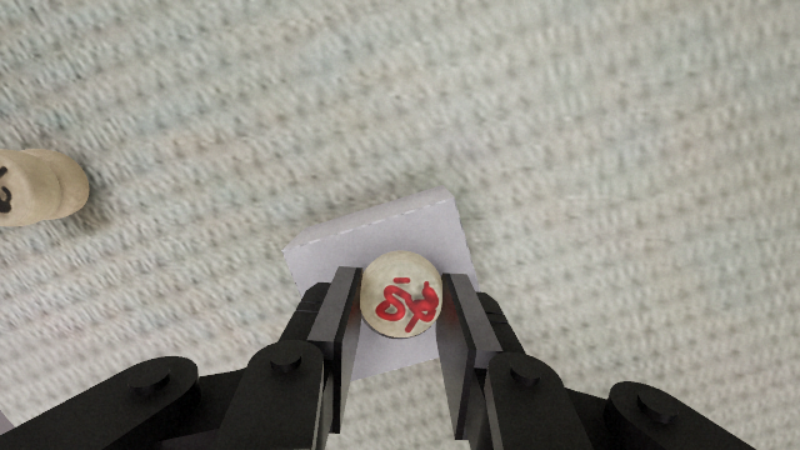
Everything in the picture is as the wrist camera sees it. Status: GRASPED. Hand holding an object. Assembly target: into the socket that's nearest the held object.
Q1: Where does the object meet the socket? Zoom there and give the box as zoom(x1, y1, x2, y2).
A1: zoom(270, 160, 510, 400)
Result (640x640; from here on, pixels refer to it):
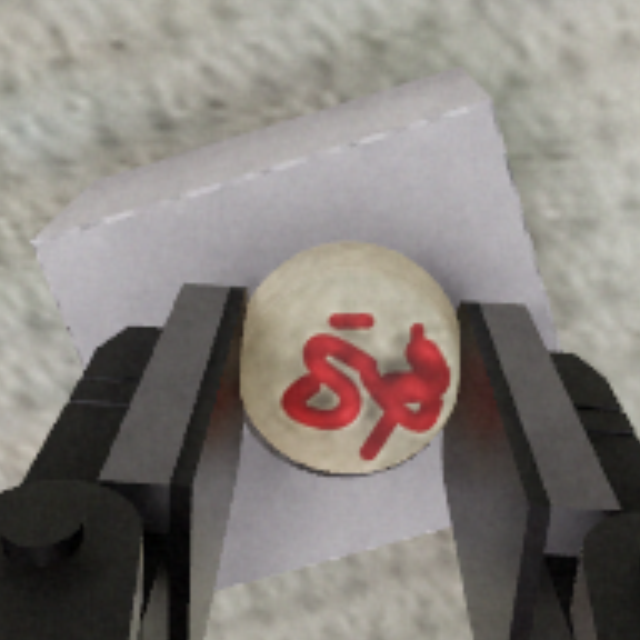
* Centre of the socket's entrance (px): (344, 376)
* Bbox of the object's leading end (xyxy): [246, 237, 451, 427]
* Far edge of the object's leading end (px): (349, 428)
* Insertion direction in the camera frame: [0.00, -0.24, 0.97]
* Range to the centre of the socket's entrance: 11.2 cm
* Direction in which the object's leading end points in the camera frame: [0.00, -0.24, 0.97]
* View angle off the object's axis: 24 degrees
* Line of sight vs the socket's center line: 26 degrees
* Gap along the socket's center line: 2 mm
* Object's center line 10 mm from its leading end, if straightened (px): (349, 374)
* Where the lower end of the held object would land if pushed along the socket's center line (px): (348, 329)
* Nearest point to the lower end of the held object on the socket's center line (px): (344, 382)

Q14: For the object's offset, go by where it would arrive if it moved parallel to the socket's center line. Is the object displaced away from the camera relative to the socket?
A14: No

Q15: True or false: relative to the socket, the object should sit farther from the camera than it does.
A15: True
